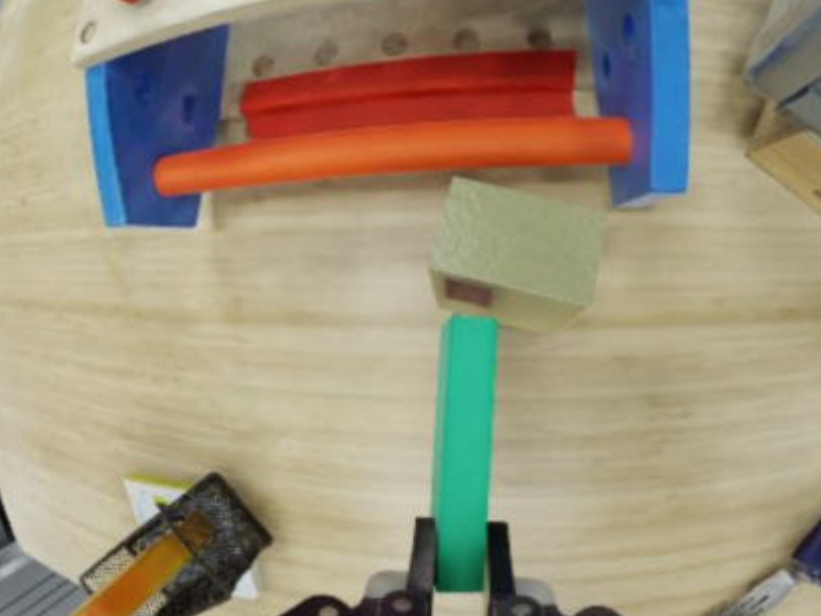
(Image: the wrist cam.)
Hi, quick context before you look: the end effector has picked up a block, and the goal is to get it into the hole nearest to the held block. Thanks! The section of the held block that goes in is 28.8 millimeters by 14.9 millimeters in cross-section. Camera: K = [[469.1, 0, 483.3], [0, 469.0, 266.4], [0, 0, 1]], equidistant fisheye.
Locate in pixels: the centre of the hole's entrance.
[467, 293]
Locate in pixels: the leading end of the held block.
[467, 322]
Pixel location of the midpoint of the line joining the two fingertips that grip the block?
[460, 542]
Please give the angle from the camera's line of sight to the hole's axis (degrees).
78°
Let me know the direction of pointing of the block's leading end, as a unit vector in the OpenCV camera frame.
[0.05, -0.96, 0.26]
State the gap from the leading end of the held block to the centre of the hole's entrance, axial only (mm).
10.1 mm
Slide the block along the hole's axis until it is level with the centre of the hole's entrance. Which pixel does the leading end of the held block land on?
[474, 294]
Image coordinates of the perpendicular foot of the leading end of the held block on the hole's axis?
[460, 321]
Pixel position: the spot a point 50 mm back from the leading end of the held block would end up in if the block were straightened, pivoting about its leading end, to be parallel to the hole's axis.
[431, 465]
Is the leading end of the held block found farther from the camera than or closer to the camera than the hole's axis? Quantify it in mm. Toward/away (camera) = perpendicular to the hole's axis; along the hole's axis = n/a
Unclear from this view: somewhere between 5.0 mm closer and 9.0 mm farther. I'd look again from closer, or from another side.
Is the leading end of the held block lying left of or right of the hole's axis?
Right
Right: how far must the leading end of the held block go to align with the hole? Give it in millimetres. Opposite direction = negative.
-2.3
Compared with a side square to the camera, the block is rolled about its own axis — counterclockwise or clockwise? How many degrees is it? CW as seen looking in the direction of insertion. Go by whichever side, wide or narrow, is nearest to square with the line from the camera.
Clockwise, 9°
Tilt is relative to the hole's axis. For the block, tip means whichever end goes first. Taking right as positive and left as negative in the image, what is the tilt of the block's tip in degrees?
-10°
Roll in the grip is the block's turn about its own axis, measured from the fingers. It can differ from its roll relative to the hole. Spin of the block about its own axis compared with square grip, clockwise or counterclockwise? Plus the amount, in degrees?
Clockwise, 8°
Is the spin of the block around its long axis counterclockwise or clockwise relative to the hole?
Clockwise
